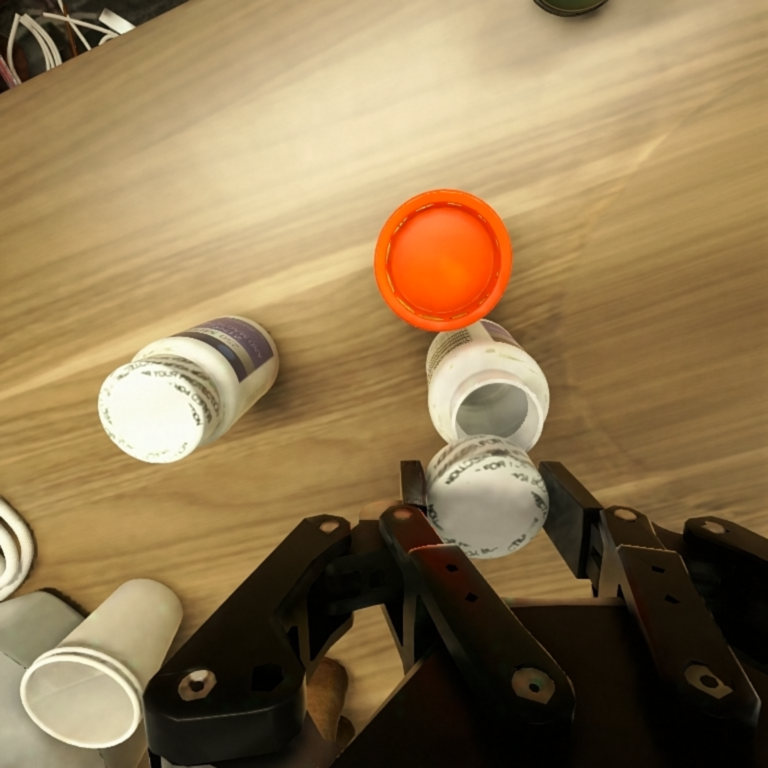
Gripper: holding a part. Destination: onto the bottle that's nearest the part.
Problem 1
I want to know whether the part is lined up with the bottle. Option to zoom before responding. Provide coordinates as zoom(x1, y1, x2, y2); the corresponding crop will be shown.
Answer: zoom(320, 290, 630, 600)
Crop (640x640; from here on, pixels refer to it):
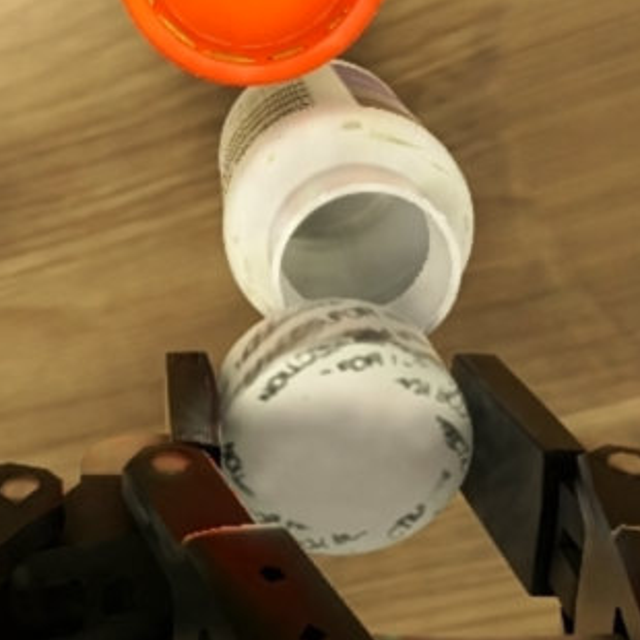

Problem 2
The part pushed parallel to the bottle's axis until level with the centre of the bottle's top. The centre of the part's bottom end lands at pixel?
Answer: [325, 388]

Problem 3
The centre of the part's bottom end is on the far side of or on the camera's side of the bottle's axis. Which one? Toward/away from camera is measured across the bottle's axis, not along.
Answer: far side

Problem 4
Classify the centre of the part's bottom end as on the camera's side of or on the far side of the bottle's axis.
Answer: far side

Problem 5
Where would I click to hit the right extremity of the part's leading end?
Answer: [438, 362]

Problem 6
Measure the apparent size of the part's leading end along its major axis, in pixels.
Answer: 229

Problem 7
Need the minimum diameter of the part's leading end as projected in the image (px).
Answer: 193

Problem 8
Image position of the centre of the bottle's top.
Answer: [365, 274]

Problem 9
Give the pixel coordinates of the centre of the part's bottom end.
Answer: [326, 396]

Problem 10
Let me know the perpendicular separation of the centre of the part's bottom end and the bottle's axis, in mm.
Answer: 21.9
